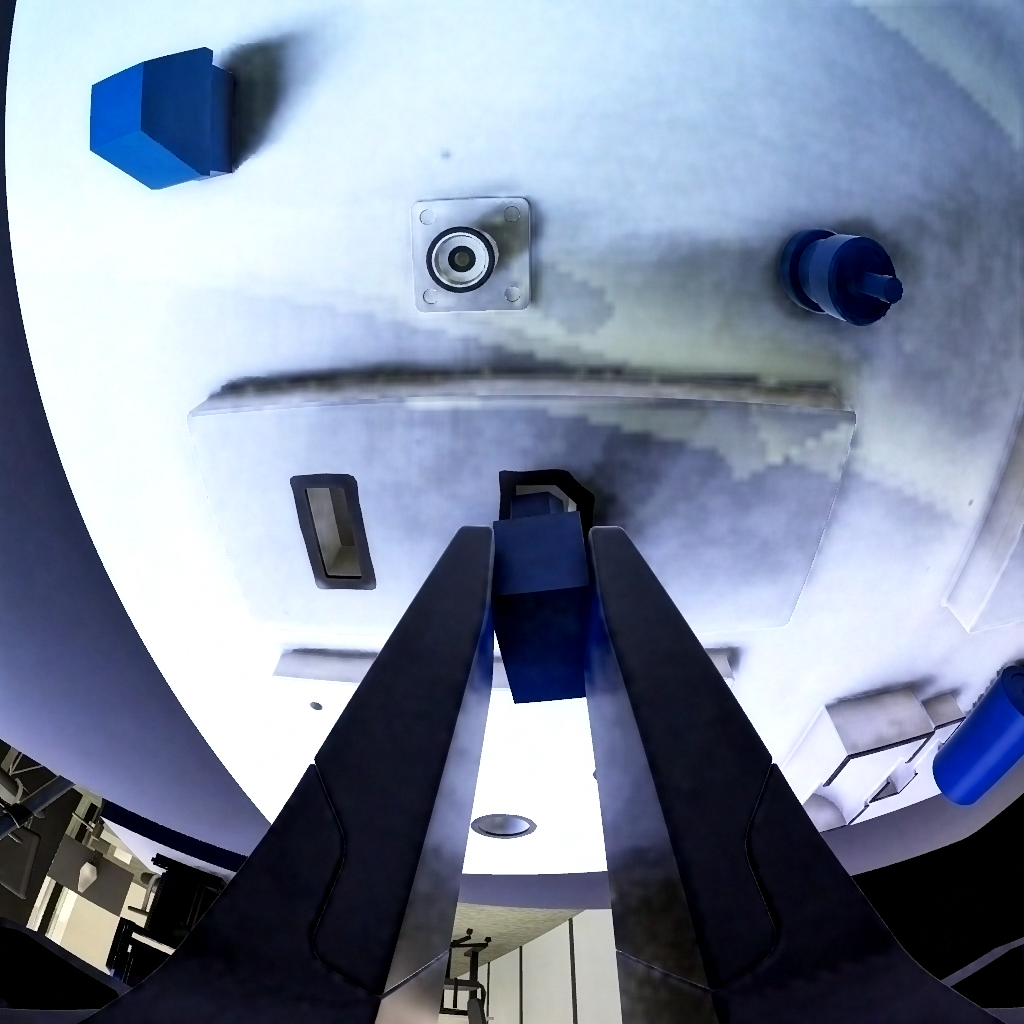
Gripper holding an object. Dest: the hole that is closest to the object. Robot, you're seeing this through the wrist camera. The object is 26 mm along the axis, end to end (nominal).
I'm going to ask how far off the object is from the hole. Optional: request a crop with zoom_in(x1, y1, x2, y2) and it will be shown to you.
zoom_in(450, 440, 690, 680)
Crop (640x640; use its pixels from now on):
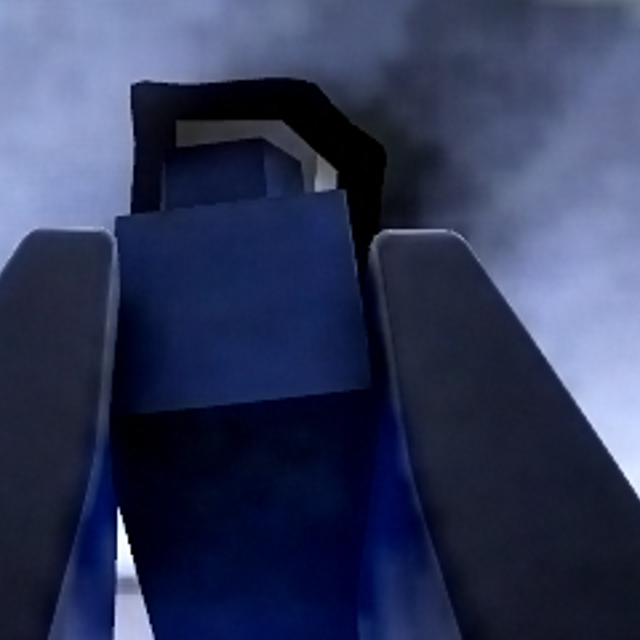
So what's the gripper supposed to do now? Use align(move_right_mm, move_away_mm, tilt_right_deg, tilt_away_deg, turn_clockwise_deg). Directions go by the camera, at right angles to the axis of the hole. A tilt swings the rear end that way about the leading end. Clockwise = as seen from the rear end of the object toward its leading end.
align(0.5, 0.2, 1, -1, 0)
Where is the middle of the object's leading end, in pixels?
(247, 253)
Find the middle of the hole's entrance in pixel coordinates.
(255, 249)
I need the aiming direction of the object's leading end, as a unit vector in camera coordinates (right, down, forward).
[0.02, -0.54, 0.84]
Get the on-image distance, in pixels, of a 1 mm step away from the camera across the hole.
13.1
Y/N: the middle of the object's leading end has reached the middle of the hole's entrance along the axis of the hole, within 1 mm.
yes
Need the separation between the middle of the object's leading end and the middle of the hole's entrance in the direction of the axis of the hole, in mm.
0.7 mm
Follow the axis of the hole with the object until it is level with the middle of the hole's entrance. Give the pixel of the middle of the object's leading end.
(247, 247)
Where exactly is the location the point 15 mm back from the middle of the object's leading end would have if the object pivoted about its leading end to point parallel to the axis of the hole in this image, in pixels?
(260, 409)
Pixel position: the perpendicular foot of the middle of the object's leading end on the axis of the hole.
(255, 255)
